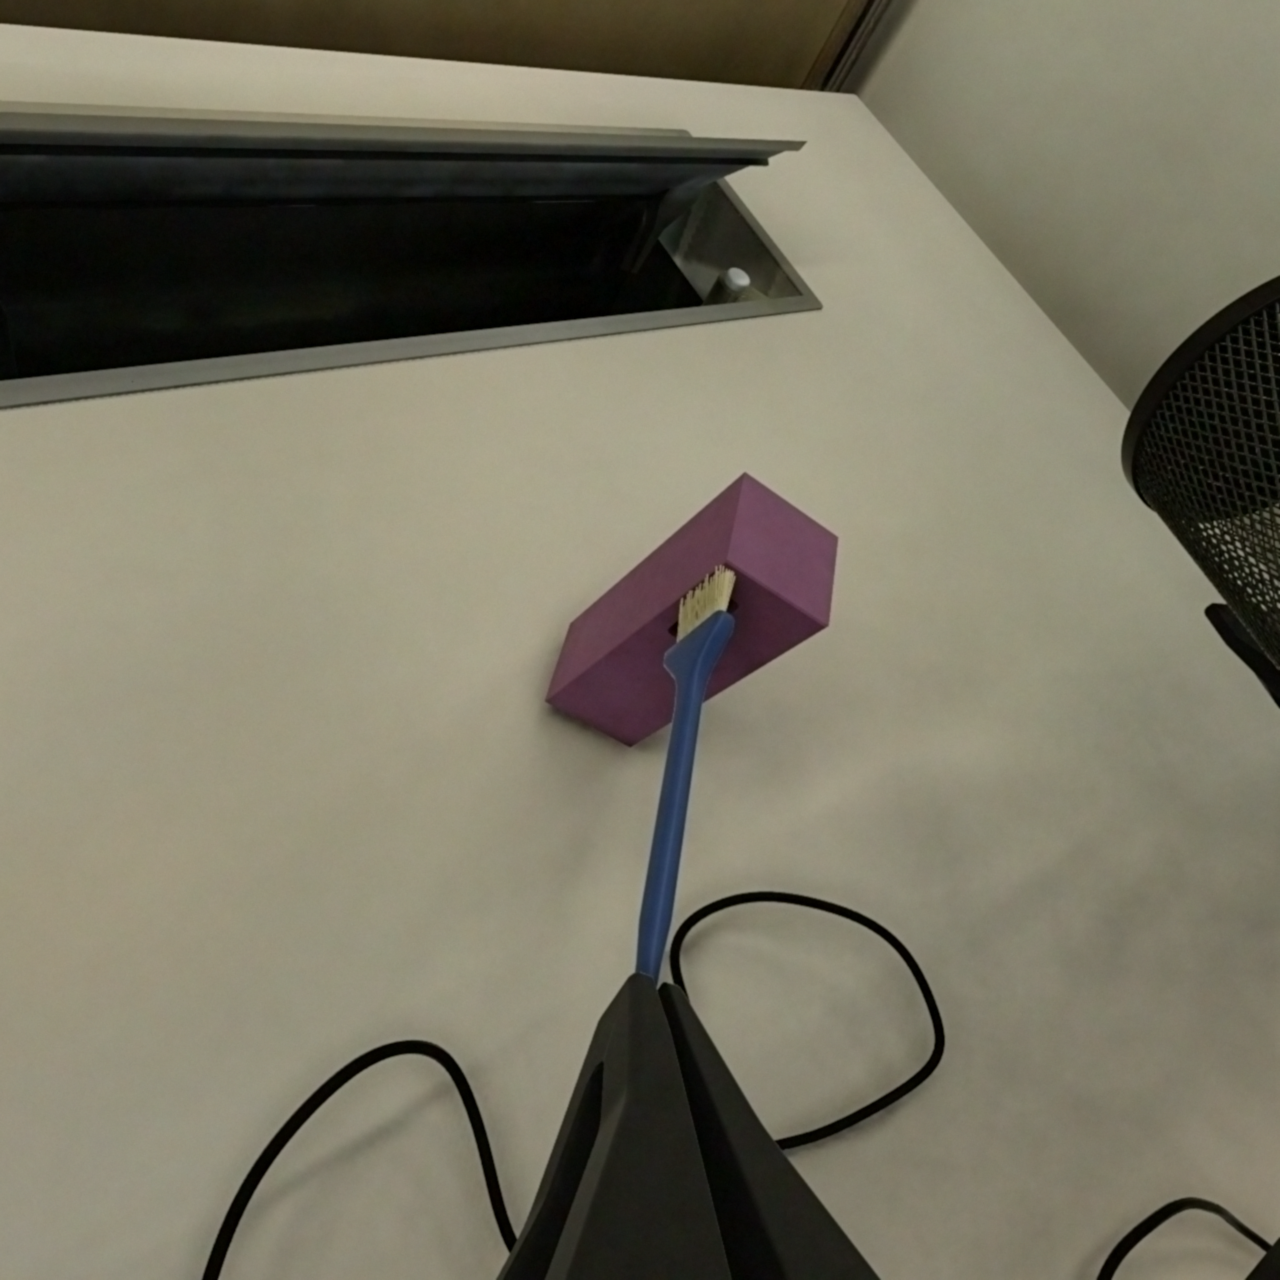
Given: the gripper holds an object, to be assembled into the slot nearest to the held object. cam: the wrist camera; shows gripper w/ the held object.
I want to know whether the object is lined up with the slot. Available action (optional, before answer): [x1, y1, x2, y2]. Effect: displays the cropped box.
[480, 400, 950, 870]
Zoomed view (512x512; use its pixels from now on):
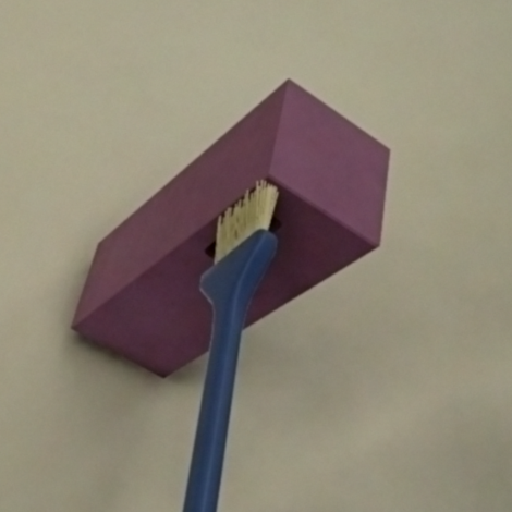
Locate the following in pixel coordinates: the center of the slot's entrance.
[242, 238]
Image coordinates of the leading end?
[246, 204]
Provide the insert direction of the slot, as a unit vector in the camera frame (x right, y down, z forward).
[0.21, -0.77, 0.60]
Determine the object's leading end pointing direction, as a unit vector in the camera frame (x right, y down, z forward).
[0.16, -0.71, 0.69]
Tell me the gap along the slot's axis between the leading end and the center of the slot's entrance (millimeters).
2.8
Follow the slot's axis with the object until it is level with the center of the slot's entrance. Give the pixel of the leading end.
[248, 195]
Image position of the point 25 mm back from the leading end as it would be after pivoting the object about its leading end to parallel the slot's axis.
[227, 293]
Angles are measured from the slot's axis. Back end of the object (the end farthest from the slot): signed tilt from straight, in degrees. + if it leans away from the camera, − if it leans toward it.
-7°
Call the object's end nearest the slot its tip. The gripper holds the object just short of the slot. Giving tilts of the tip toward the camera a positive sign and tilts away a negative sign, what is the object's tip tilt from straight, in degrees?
-7°
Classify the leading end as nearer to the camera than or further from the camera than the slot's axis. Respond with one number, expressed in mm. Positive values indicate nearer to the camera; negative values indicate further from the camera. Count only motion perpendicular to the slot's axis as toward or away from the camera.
15.5
